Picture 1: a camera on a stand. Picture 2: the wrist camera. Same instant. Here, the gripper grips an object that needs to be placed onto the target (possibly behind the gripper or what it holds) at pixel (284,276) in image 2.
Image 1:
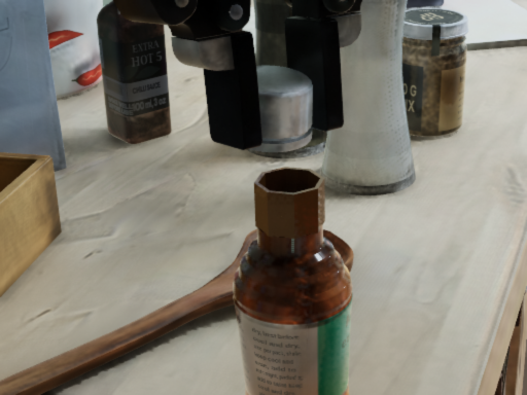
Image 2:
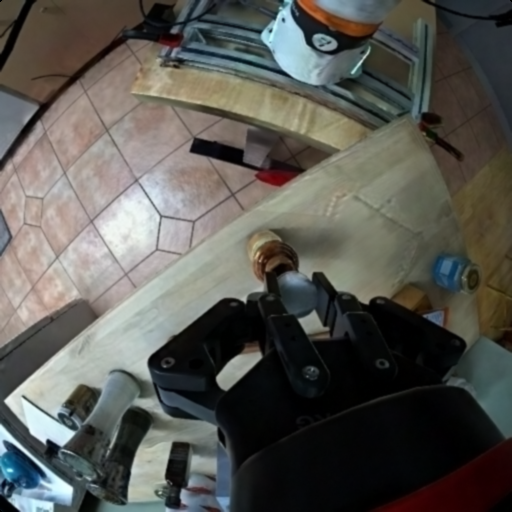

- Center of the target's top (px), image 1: [289, 180]
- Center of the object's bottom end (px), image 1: [268, 134]
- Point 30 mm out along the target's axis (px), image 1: [287, 97]
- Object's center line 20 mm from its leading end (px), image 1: [272, 79]
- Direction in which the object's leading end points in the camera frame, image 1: [-0.06, 0.88, 0.47]
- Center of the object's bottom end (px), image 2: [292, 291]
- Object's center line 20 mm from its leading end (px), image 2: [297, 298]
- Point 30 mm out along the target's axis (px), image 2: [292, 288]
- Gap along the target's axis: 16 mm
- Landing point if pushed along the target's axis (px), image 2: [287, 284]
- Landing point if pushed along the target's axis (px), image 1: [269, 176]

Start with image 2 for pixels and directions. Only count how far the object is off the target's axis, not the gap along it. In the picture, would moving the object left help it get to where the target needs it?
Yes

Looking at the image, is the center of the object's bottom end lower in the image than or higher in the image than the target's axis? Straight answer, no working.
Lower

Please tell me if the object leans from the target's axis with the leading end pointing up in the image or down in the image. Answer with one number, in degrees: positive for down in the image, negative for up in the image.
6

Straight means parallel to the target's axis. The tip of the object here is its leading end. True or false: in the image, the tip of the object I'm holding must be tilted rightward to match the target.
False
